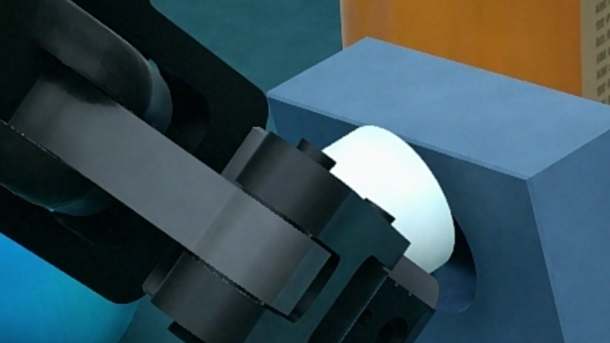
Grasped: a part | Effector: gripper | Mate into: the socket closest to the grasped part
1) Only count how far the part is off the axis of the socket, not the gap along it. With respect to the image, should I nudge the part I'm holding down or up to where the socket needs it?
down
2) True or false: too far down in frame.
False
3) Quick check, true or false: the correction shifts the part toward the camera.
False
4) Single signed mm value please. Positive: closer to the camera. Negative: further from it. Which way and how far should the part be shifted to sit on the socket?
-13.1
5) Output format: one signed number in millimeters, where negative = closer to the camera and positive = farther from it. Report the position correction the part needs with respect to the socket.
13.1
